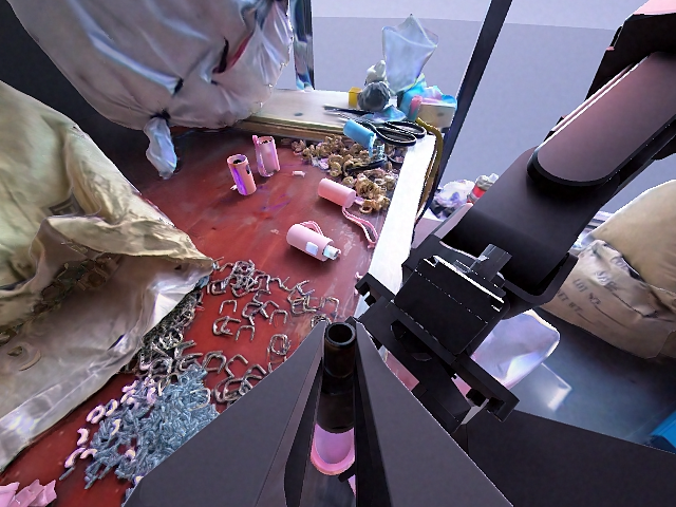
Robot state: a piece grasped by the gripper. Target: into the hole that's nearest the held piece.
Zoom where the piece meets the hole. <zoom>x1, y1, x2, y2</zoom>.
<zoom>230, 270, 460, 500</zoom>
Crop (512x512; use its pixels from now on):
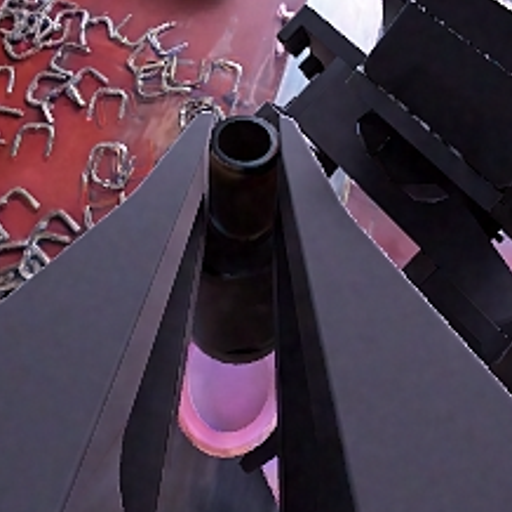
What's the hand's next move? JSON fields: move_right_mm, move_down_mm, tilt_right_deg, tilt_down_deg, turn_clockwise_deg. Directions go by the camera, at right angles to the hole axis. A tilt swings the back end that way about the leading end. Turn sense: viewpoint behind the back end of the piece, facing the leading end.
{"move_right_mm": -2.2, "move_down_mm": 13.2, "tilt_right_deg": -1, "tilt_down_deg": 22, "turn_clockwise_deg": 0}
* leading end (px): [237, 300]
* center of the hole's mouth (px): [228, 374]
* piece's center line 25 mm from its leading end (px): [240, 233]
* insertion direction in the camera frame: [-0.01, 0.64, 0.77]
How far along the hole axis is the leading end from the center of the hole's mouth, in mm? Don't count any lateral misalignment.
Unclear when looking along the axis: probably 16 to 34 mm. A side view would help.
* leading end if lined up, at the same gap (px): [227, 371]
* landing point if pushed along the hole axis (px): [236, 312]
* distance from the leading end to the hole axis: 13.4 mm
